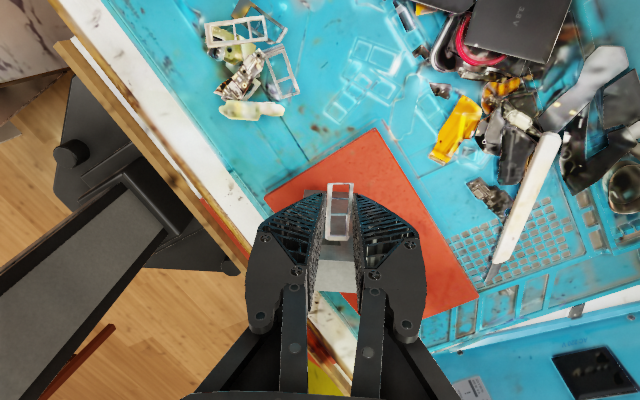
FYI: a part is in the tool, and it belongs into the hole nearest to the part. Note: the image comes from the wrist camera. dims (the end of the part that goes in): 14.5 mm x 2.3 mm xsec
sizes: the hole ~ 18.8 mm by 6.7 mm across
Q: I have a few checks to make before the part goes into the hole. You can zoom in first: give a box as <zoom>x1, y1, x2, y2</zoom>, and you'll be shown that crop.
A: <zoom>300, 180, 400, 280</zoom>
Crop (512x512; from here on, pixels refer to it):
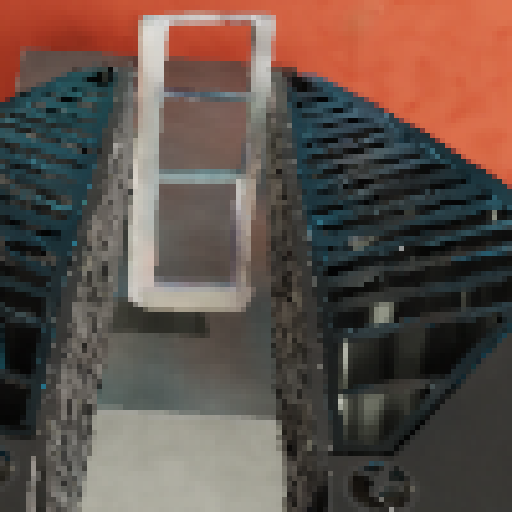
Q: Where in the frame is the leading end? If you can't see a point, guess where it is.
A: [187, 307]
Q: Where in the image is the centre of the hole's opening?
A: [127, 315]
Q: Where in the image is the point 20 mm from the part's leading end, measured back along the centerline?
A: [198, 151]
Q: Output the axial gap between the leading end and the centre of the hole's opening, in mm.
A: 2
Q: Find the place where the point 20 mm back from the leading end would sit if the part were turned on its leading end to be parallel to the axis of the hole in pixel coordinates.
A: [201, 158]
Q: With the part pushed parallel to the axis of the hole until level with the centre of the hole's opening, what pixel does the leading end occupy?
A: [185, 323]
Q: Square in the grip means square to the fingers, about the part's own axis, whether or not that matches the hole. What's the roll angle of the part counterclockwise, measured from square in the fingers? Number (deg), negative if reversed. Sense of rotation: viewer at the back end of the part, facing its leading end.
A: 5
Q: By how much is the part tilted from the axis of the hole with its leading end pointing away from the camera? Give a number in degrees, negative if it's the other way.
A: -4
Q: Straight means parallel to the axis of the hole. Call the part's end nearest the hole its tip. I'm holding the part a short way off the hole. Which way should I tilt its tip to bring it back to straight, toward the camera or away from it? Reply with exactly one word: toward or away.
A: away
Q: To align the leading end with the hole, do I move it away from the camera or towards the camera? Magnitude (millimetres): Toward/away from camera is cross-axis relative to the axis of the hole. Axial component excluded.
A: 1 mm away
